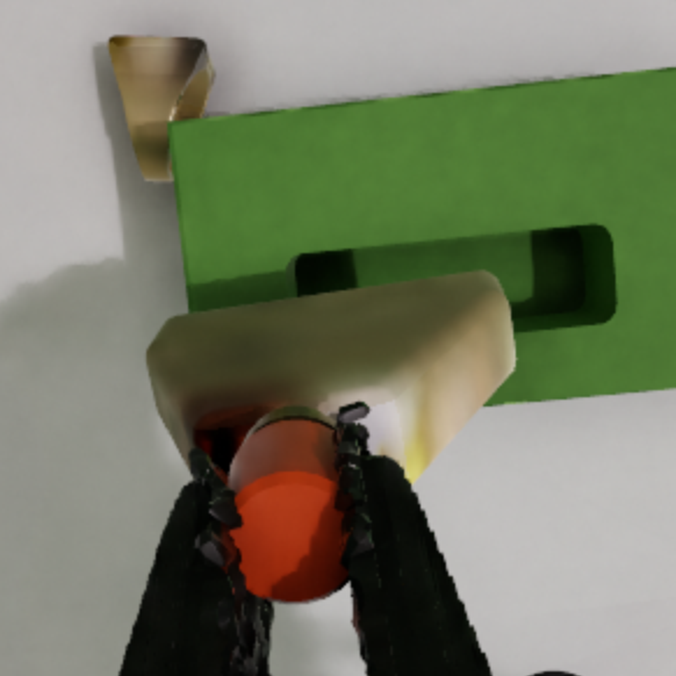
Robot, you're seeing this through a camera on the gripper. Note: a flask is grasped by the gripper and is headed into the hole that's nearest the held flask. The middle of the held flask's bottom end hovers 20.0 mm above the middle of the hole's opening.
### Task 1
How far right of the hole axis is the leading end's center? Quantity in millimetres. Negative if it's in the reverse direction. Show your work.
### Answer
Leading end at [333, 329], hole at [450, 289]
Gap along the axis ≈ 20.0 mm
Pushed straight in, it lands at [336, 317]
Its miss has a component of 114.1 px left
Scale that way ≈ 6.98 px/mm
Offset = 114.1 / 6.98 = 16.3 mm
Answer: -16.3
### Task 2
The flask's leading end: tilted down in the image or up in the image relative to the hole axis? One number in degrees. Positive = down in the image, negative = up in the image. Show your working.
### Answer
Leading end at [333, 329]
50 mm back along its center line: [285, 493]
If it were straight, that would be at [319, 384]
The difference has a component of 111.7 px down in the image
At about 11.71 px/mm, that's 111.7 / 11.71 = 9.5 mm
Its back end leans asin(9.5 / 50) = 11° that way, so its leading end points up in the image
Answer: -11
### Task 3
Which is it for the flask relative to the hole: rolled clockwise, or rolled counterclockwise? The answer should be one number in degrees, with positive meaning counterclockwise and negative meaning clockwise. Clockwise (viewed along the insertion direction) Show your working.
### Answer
Across its leading end, its midline runs from [173, 352] to [500, 305]
Matched to the hole, that would run from [171, 343] to [501, 315]
So it's rolled about 3° counterclockwise
Answer: 3
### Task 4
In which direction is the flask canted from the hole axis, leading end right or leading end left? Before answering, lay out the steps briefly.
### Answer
Leading end at [333, 329]
50 mm back along its center line: [285, 493]
If it were straight, that would be at [319, 384]
The difference has a component of 34.9 px left
At about 11.88 px/mm, that's 34.9 / 11.88 = 2.9 mm
Its back end leans asin(2.9 / 50) = 3° that way, so its leading end points right
Answer: right
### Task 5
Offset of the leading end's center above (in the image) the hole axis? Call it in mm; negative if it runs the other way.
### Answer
-4.0
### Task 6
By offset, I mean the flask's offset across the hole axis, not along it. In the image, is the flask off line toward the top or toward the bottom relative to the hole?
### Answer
Toward the bottom
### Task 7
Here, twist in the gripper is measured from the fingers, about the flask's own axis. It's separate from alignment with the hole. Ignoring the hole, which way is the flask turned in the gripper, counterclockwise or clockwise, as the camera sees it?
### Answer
It's turned counterclockwise in the gripper.
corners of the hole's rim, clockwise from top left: [283, 255], [611, 222], [618, 323], [294, 354]
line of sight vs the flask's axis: 17 degrees
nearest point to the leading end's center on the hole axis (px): [463, 298]
